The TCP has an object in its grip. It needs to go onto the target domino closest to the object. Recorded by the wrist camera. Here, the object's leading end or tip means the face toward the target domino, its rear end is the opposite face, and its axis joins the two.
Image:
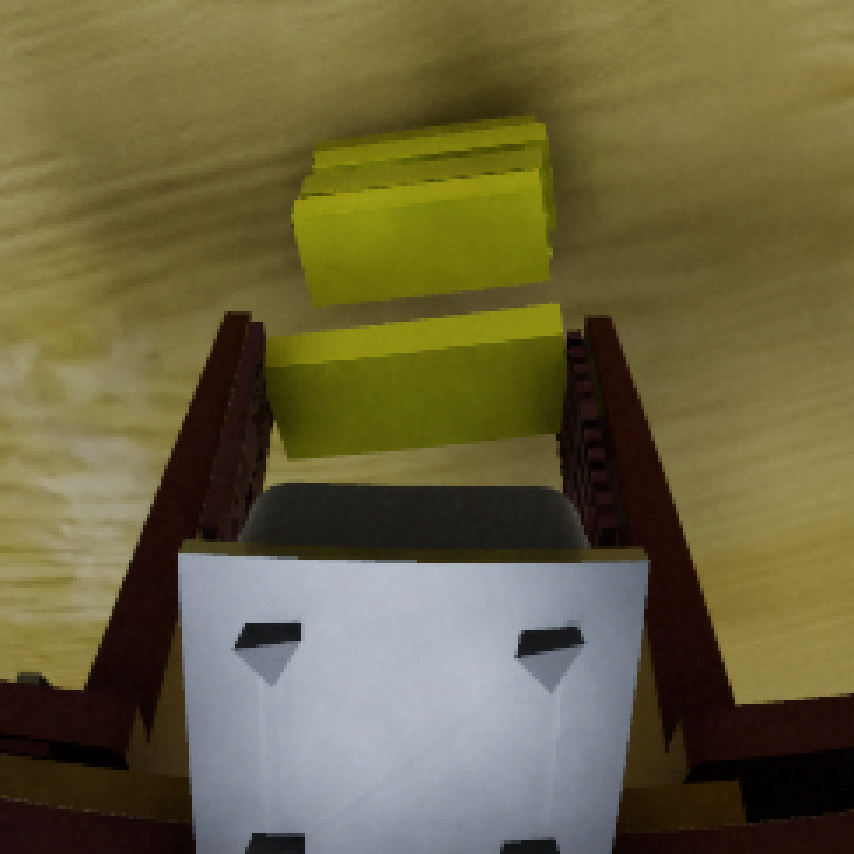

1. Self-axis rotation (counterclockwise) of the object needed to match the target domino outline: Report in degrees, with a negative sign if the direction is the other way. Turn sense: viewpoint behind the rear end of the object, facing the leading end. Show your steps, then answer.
Across its leading end, its midline runs from (278, 385) to (563, 352)
Matched to the target domino, that would run from (277, 383) to (564, 354)
So it's rolled about 1° counterclockwise
So: -1
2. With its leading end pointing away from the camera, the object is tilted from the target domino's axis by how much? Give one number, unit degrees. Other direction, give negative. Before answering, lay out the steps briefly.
Leading end at (419, 370)
10 mm back along its center line: (418, 414)
If it were straight, that would be at (417, 412)
The difference has a component of 2.0 px farther from the camera
At about 5.04 px/mm, that's 2.0 / 5.04 = 0.4 mm
Its rear end leans asin(0.4 / 10) = 2° that way, so its leading end points closer to the camera
So: -2
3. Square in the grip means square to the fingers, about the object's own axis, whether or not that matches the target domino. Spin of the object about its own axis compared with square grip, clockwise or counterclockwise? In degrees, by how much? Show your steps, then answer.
Across its leading end, its midline runs from (278, 385) to (563, 352)
Square in the fingers, that would run from (274, 367) to (563, 371)
So it's rolled about 10° counterclockwise
So: Counterclockwise, 10°
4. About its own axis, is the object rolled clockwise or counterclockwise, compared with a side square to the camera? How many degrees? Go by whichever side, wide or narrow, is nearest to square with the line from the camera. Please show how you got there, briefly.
Across its leading end, its midline runs from (278, 385) to (563, 352)
Square to the camera, that would run from (274, 367) to (563, 371)
So it's rolled about 10° counterclockwise
So: Counterclockwise, 10°
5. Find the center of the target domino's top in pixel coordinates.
(423, 251)
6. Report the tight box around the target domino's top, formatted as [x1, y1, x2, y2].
[289, 186, 552, 309]
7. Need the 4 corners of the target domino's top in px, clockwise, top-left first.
(289, 217), (543, 186), (552, 282), (311, 309)
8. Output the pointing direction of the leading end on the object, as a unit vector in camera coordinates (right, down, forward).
[0.07, -0.53, 0.85]
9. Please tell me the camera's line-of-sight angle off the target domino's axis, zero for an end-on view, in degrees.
33°
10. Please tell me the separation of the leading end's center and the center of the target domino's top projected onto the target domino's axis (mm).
33.7 mm
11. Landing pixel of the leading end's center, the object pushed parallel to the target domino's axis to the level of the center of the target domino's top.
(421, 253)
